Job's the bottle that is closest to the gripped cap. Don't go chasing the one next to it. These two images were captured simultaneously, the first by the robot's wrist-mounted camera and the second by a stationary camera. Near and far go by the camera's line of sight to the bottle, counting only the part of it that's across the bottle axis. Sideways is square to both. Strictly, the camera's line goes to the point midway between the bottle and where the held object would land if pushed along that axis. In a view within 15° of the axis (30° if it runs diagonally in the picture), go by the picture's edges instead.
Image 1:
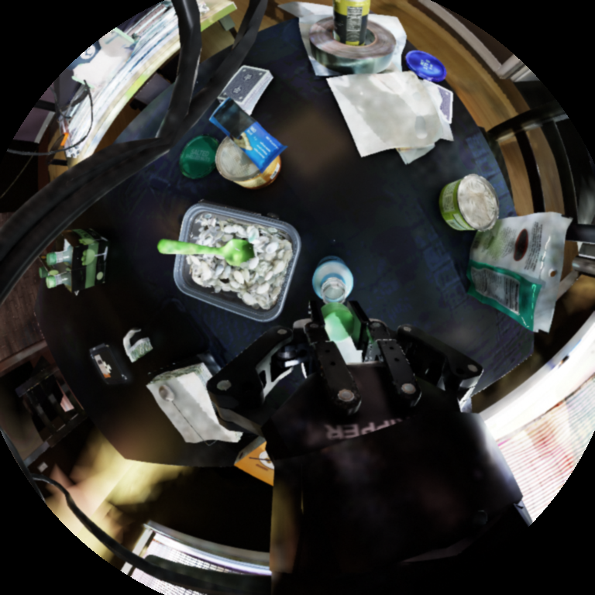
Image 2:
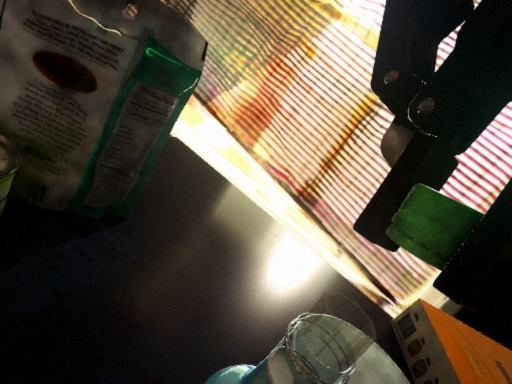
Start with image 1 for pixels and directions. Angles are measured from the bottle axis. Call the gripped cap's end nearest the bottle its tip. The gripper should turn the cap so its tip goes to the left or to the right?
So the tip goes to the right.
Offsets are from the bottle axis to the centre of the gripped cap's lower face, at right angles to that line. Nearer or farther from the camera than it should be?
farther
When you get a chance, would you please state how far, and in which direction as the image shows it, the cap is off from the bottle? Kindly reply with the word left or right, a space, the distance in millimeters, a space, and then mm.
left 2 mm
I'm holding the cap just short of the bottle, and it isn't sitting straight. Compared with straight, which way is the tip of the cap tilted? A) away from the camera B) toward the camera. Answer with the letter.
B
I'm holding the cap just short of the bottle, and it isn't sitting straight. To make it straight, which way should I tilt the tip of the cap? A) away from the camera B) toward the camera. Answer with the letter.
A
